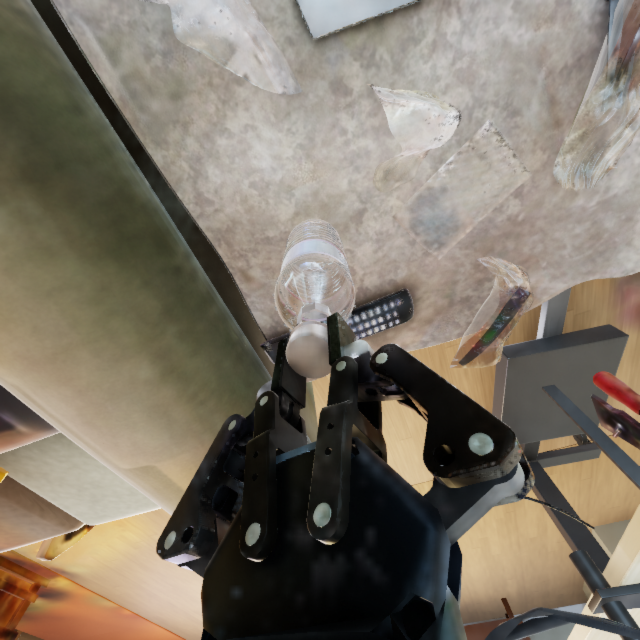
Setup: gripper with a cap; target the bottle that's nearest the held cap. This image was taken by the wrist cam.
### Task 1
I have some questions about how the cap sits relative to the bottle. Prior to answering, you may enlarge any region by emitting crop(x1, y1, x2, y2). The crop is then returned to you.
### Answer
crop(220, 260, 360, 400)
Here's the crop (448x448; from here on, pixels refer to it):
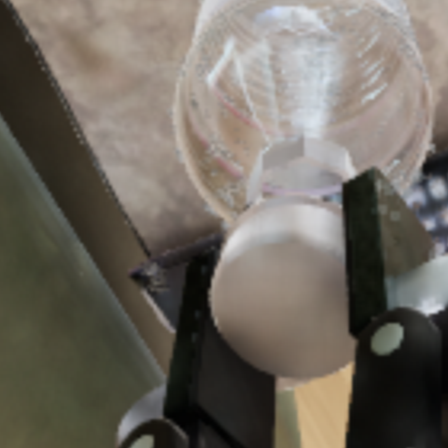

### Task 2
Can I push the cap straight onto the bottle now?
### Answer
No. Swing the cap's rear end 13 degrees right and 5 degrees away from the camera, pivoting on its leading end. Shift the cap 0.6 mm right and 9.1 mm away from the camera. Then guide it straight on.
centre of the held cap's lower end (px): [303, 269]
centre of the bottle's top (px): [304, 207]
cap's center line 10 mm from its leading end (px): [291, 299]
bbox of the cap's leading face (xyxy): [221, 192, 389, 341]
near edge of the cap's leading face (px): [302, 192]
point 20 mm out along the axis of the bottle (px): [306, 260]
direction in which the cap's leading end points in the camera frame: [0.19, -0.43, 0.88]
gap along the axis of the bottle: 36.0 mm
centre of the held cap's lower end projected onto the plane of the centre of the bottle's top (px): [301, 170]
